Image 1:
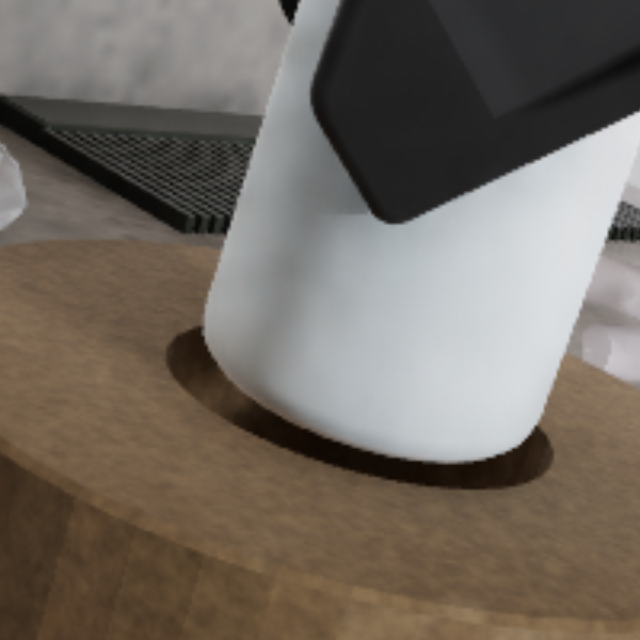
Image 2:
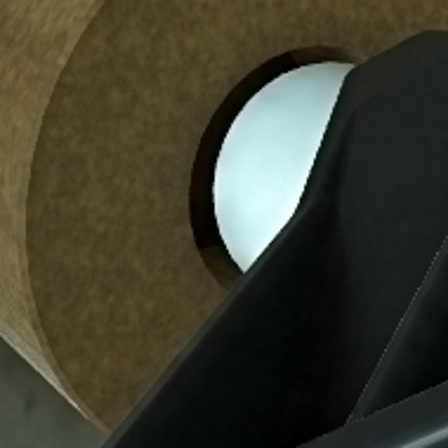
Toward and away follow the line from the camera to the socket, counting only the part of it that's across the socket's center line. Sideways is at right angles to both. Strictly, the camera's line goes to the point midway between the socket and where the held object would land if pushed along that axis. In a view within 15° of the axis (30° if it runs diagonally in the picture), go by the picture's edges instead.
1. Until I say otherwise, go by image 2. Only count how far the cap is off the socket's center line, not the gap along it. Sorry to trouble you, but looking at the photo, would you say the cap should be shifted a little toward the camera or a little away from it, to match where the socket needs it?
away
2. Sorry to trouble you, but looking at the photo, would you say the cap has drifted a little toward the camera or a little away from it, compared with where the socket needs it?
toward
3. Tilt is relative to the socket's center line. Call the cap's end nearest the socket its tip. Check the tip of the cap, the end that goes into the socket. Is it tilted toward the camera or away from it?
Away from it
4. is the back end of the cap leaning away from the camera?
no
